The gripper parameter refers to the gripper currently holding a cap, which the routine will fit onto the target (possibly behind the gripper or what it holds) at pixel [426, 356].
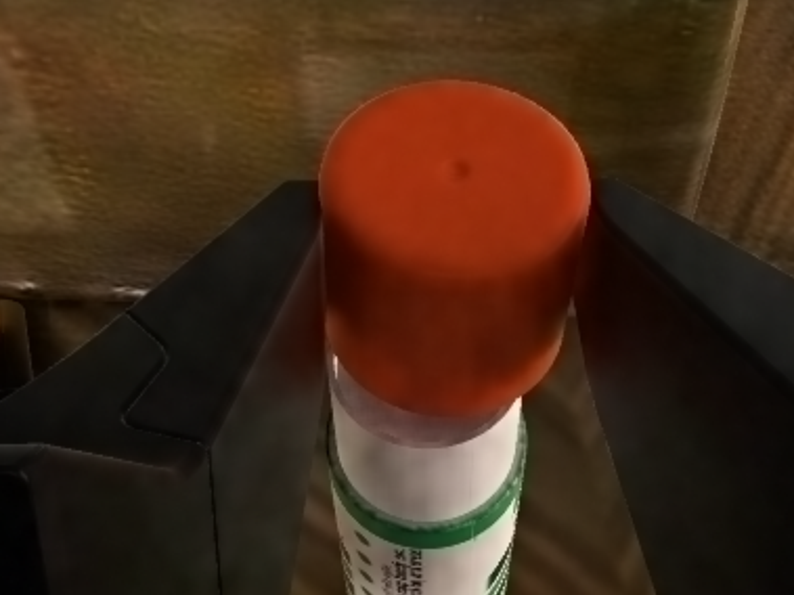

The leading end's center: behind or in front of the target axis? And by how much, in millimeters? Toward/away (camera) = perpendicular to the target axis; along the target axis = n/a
0 mm
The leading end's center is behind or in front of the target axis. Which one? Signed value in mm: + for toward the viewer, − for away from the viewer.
0
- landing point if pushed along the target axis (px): (443, 359)
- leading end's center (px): (444, 310)
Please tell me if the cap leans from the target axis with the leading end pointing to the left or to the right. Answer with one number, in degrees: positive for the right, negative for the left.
-2
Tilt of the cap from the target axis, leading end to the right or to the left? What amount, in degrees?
2° left
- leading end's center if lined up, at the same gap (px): (426, 307)
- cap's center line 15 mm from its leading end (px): (451, 223)
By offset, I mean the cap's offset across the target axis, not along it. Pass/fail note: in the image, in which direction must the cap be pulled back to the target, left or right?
Left
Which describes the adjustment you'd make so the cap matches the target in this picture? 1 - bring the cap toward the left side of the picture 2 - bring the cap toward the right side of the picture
1
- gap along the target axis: 10 mm
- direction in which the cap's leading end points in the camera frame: [-0.02, 0.69, 0.73]
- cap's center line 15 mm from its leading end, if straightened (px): (446, 226)
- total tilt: 2°
